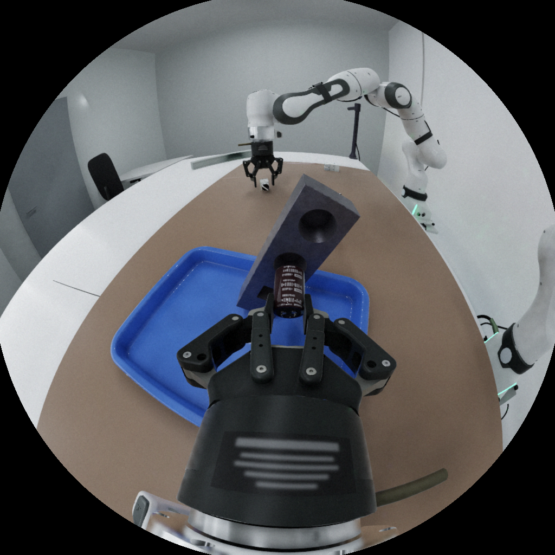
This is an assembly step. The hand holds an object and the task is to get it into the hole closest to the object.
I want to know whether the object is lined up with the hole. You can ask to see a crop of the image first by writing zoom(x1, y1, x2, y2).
zoom(240, 230, 350, 340)
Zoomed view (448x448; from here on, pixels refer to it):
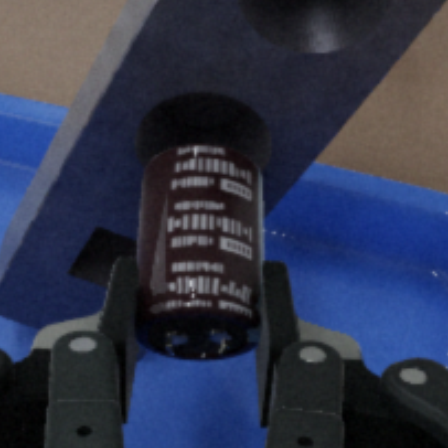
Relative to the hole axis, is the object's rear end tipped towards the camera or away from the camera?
Away
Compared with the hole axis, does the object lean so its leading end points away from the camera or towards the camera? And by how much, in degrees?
Towards, 12°
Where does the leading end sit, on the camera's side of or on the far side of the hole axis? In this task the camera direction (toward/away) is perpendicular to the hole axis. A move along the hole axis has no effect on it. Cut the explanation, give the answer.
Far side
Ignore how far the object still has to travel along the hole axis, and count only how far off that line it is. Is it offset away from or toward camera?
Away
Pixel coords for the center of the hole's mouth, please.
[203, 147]
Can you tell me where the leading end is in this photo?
[202, 176]
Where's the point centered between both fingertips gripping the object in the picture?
[199, 292]
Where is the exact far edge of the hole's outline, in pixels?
[201, 195]
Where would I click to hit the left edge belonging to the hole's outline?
[134, 144]
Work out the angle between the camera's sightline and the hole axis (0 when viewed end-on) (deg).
41°
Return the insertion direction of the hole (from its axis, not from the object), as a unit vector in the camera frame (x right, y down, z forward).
[0.08, -0.70, 0.71]
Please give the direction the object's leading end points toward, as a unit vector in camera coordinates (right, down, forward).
[0.06, -0.83, 0.55]
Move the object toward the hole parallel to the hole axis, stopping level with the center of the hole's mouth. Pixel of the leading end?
[203, 159]
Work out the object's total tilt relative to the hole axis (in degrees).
12°
